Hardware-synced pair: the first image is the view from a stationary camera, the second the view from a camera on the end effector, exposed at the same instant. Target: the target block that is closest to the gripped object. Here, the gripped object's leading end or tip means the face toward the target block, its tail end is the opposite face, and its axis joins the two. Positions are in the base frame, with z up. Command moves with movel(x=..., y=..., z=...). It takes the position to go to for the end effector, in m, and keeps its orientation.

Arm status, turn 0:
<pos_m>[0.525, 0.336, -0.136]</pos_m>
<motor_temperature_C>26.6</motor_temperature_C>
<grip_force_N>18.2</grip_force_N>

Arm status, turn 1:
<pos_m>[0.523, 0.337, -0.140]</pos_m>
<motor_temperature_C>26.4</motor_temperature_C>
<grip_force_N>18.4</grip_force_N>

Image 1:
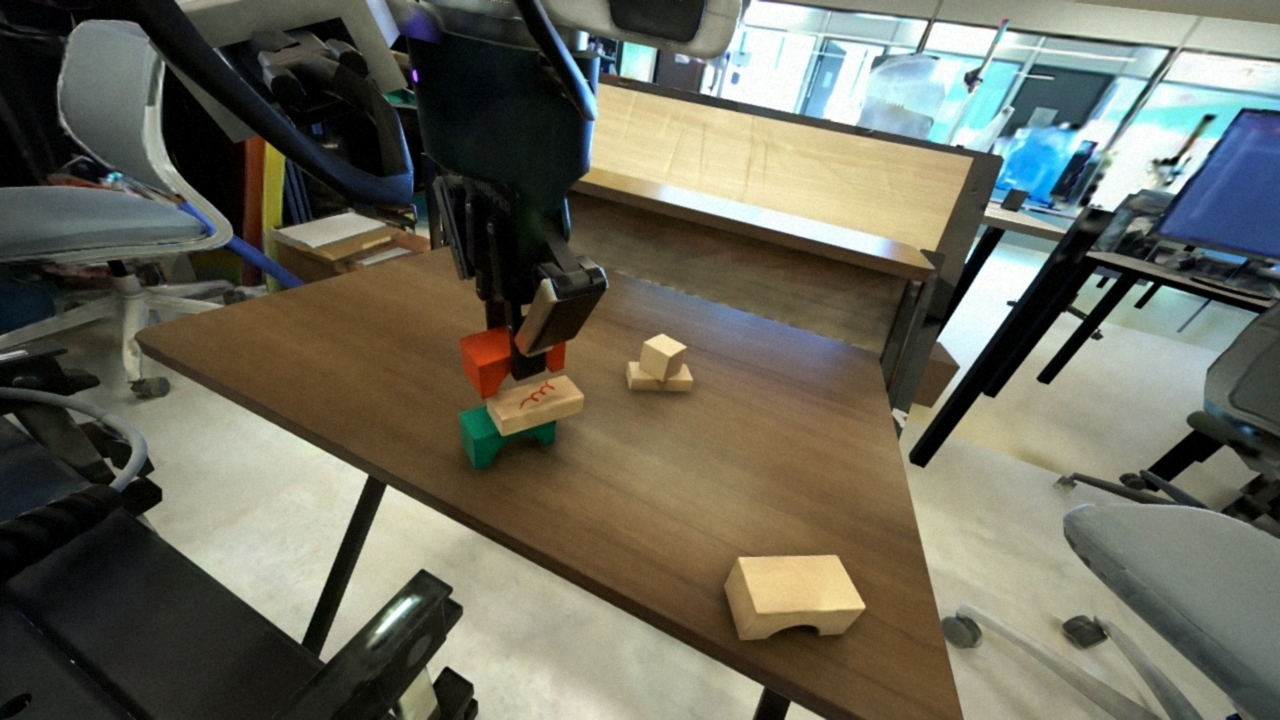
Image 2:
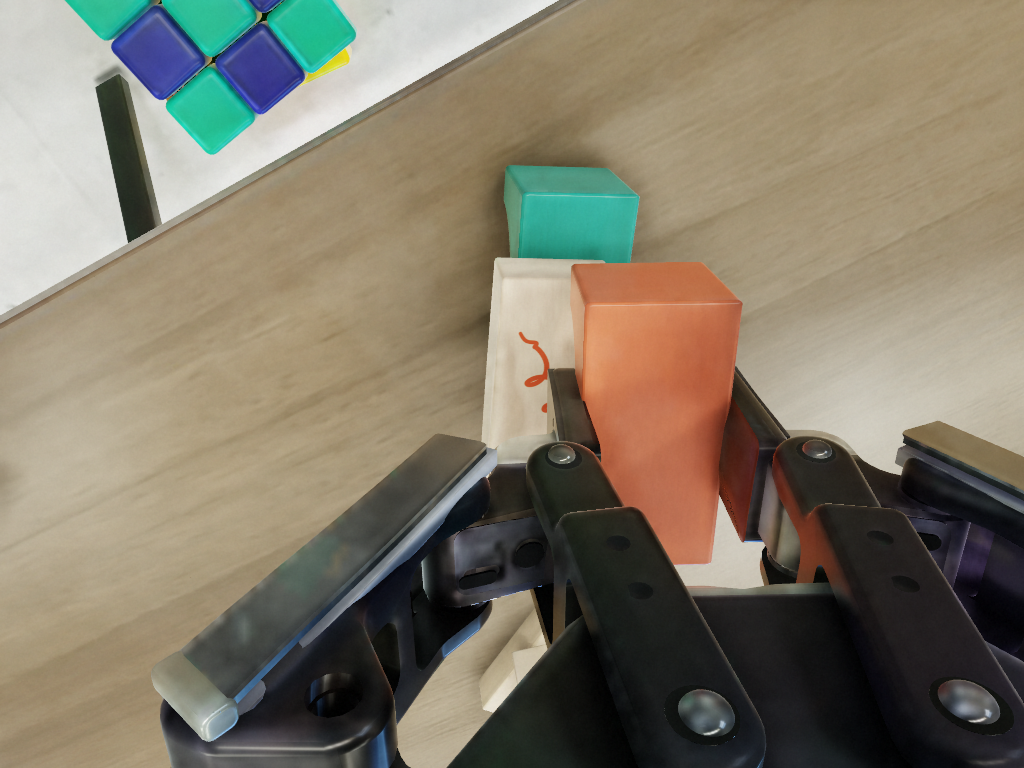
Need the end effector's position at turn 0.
[0.525, 0.336, -0.136]

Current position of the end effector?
[0.523, 0.337, -0.140]

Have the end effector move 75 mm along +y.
movel(x=0.523, y=0.412, z=-0.140)

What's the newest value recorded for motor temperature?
26.4 C
